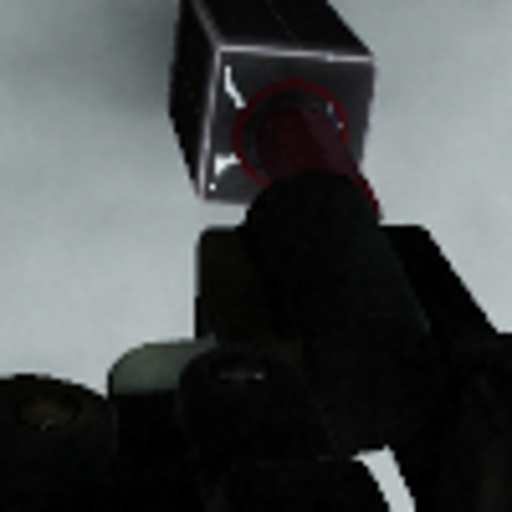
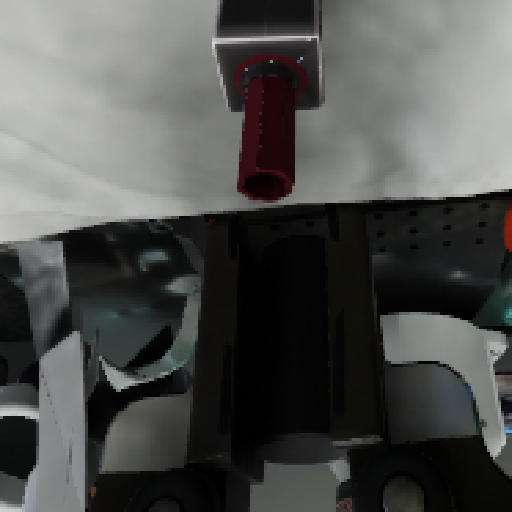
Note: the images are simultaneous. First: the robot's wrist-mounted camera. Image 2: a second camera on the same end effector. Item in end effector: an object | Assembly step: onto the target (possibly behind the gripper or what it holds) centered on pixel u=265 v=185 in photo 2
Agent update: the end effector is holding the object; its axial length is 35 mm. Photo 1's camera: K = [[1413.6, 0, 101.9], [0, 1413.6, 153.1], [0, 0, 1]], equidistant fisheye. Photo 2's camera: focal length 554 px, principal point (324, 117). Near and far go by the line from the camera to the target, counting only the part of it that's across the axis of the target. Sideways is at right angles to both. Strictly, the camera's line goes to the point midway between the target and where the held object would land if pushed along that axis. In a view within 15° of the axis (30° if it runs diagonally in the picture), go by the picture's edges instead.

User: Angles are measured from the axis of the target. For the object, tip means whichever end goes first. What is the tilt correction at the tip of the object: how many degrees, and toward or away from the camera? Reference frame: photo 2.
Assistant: 4° toward the camera
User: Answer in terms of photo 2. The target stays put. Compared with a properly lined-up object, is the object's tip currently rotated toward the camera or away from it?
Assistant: The tip is rotated 4° away from the camera.
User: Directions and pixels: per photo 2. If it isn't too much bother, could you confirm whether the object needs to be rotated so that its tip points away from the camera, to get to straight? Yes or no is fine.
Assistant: No
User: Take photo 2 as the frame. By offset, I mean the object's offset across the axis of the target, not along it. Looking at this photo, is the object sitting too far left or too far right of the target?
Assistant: It's sitting too far right.
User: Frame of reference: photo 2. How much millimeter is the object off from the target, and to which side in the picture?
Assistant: 8 mm to the right
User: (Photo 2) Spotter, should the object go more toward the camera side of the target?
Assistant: Yes
